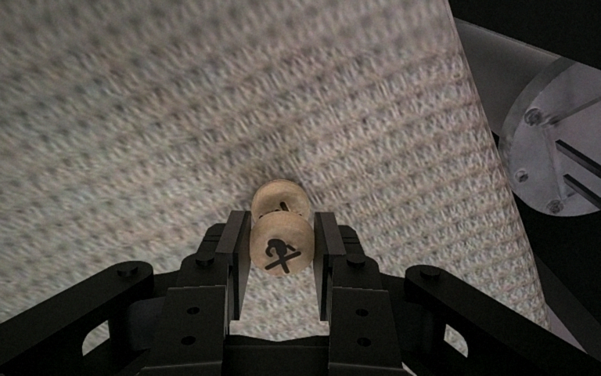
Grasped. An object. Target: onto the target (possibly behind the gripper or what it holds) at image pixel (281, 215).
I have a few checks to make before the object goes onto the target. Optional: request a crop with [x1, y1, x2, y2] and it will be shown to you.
[210, 190, 350, 330]
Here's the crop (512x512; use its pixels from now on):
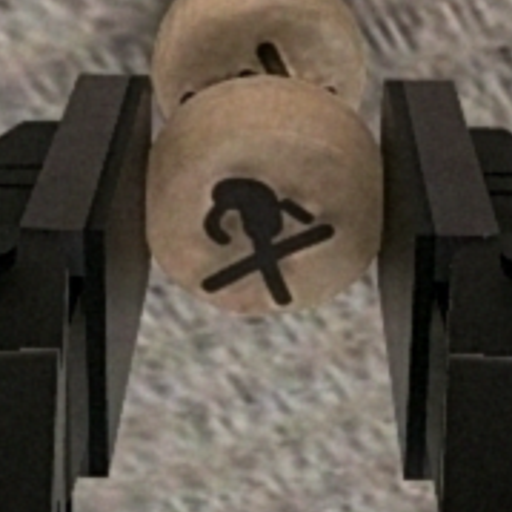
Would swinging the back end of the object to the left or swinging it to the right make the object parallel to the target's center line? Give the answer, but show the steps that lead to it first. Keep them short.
Leading end at (266, 163)
10 mm back along its center line: (264, 227)
If it were straight, that would be at (272, 223)
The difference has a component of 8.9 px to the left
At about 10.17 px/mm, that's 8.9 / 10.17 = 0.9 mm
Its back end leans asin(0.9 / 10) = 5° that way, so its leading end points to the right
Answer: Right
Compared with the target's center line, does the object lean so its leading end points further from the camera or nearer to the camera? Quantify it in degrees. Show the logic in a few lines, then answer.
If it were straight, the object would be seen about 36° from end-on
It's seen about 39° from end-on
Its back end leans 39 - 36 = 3° further from the camera, so its leading end points nearer to the camera
Answer: 3° nearer
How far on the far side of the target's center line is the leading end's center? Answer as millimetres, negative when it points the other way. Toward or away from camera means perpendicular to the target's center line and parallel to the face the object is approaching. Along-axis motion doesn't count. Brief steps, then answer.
Leading end at (266, 163), target at (262, 91)
Gap along the axis ≈ 18.8 mm
Pushed straight on, it lands at (255, 66)
Its miss has a component of 25.8 px nearer to the camera
Scale that way ≈ 7.37 px/mm
Offset = 25.8 / 7.37 = 3.5 mm
Answer: -3.5
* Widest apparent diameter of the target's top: 205 px
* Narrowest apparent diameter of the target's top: 172 px
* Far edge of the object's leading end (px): (276, 249)
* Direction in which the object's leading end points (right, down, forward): [-0.02, -0.54, 0.84]
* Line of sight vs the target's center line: 33°
